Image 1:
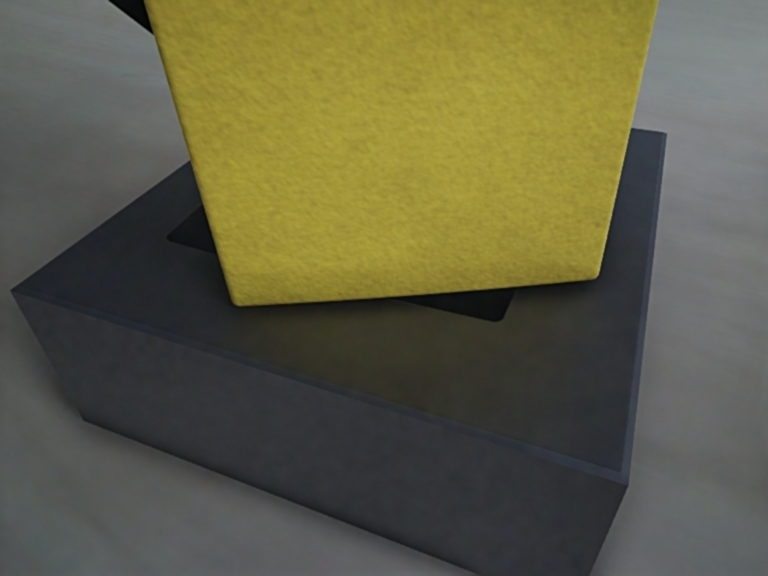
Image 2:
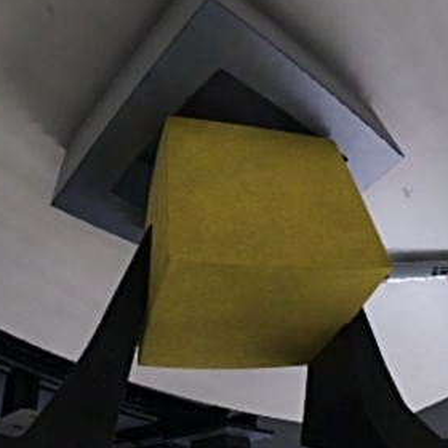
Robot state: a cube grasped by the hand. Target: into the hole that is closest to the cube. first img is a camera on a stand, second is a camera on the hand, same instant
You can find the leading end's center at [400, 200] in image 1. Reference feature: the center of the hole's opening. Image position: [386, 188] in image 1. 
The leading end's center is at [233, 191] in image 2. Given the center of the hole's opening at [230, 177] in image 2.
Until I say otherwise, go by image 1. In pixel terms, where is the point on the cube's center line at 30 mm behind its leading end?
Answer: [396, 48]
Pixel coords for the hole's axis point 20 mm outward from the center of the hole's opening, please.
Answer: [384, 96]
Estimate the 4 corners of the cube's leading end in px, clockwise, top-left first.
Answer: [261, 143], [516, 125], [606, 284], [225, 312]
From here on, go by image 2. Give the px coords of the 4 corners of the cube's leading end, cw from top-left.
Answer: [163, 112], [336, 138], [282, 246], [142, 234]
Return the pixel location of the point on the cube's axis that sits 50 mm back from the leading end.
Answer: [250, 305]
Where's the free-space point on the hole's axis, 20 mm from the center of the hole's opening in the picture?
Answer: [237, 216]
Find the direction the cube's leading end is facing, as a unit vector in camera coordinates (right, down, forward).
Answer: [-0.06, -0.60, 0.80]
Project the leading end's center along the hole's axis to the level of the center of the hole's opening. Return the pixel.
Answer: [232, 190]
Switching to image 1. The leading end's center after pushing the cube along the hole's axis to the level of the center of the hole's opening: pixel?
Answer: [400, 203]
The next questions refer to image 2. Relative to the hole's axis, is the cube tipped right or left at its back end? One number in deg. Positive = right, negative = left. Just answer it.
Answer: -1
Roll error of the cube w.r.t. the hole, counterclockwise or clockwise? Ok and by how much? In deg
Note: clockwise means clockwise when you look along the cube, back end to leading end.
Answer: Counterclockwise, 26°
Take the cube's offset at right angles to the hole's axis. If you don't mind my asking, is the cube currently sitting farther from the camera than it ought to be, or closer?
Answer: farther
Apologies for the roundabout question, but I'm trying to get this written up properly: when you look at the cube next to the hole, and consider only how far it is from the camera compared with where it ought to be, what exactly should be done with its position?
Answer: Move it closer to the camera
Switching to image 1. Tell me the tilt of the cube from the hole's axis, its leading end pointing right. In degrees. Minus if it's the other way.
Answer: 1
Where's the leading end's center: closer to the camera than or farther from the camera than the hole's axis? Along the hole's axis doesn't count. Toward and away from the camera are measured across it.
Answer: Closer
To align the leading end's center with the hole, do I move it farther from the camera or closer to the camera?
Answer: Farther
